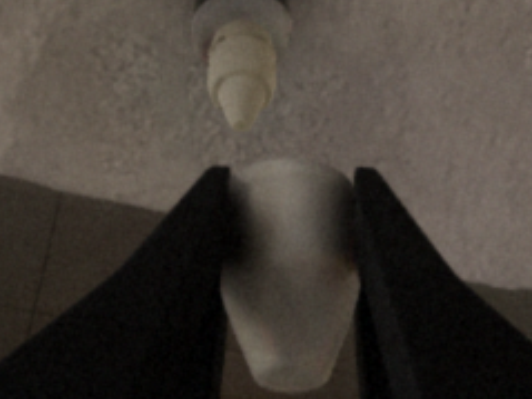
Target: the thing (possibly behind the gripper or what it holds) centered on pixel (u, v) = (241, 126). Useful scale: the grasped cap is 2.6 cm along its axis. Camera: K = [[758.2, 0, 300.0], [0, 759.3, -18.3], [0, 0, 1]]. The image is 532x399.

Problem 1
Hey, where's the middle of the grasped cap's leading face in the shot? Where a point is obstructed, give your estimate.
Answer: [288, 195]
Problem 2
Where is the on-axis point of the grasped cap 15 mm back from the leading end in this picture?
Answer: [290, 295]
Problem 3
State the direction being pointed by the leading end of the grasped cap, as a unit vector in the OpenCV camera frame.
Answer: [-0.03, -0.67, 0.74]
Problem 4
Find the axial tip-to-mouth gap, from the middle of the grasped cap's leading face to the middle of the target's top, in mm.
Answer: 26.2 mm
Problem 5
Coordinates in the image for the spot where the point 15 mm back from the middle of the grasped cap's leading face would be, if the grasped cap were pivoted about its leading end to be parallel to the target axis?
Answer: [291, 280]
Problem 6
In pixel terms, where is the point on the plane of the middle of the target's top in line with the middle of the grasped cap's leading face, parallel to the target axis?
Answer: [285, 85]
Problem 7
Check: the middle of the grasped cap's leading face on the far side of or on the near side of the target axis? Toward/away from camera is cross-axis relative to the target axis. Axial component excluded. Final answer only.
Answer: Near side
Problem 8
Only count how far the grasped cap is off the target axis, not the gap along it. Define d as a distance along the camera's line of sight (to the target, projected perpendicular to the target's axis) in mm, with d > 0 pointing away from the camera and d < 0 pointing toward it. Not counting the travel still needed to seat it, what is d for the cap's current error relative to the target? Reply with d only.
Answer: -9.3
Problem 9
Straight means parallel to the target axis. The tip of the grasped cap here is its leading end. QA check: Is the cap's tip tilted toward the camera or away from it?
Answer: The tip is tilted 13° toward the camera.
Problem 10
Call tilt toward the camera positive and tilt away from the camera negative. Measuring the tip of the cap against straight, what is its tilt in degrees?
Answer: +13°
